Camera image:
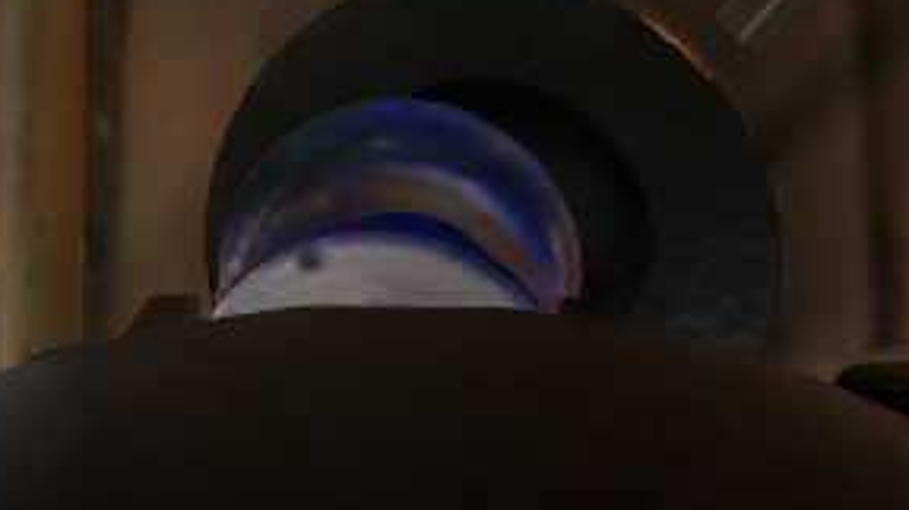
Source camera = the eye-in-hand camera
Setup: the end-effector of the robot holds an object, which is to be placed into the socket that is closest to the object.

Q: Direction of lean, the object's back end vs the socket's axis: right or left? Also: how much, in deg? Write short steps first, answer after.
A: Leading end at (391, 283)
10 mm back along its center line: (391, 308)
If it were straight, that would be at (375, 300)
The difference has a component of 15.1 px right
At about 6.71 px/mm, that's 15.1 / 6.71 = 2.3 mm
Its back end leans asin(2.3 / 10) = 13° that way, so its leading end points left
So: Right, 13 degrees
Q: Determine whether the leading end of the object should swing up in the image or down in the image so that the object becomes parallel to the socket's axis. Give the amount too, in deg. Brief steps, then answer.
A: Leading end at (391, 283)
10 mm back along its center line: (391, 308)
If it were straight, that would be at (375, 300)
The difference has a component of 7.5 px down in the image
At about 6.67 px/mm, that's 7.5 / 6.67 = 1.1 mm
Its back end leans asin(1.1 / 10) = 6° that way, so its leading end points up in the image
So: Down, 6 degrees
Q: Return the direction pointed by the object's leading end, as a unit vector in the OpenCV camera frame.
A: [0.07, -0.26, 0.96]
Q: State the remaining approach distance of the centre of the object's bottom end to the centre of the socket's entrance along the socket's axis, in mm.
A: 18.2 mm
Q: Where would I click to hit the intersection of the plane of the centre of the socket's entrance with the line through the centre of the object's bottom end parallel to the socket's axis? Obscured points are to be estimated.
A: (417, 257)
